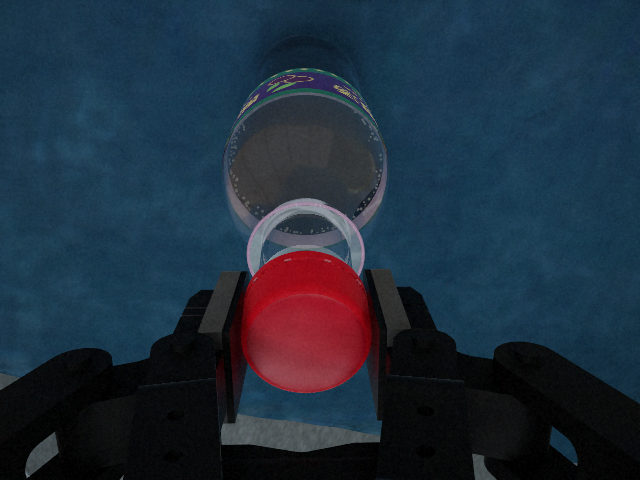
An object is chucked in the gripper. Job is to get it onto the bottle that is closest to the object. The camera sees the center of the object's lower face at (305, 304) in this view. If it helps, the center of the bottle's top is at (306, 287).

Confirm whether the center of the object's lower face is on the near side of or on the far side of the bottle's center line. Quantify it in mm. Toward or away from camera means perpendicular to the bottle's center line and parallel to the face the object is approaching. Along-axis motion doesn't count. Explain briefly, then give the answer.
Leading end at (305, 304), bottle at (306, 287)
Gap along the axis ≈ 5.3 mm
Pushed straight on, it lands at (305, 293)
Its miss has a component of 6.1 px to the far side
Scale that way ≈ 3.33 px/mm
Offset = 6.1 / 3.33 = 1.8 mm
Answer: far side, 1.8 mm
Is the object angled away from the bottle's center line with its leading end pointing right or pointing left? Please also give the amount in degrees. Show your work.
Leading end at (305, 304)
10 mm back along its center line: (306, 327)
If it were straight, that would be at (305, 328)
The difference has a component of 0.5 px right
At about 4.26 px/mm, that's 0.5 / 4.26 = 0.1 mm
Its back end leans asin(0.1 / 10) = 1° that way, so its leading end points left
Answer: left, 1°
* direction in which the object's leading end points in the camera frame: [-0.03, -0.44, 0.90]
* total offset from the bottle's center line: 1.8 mm
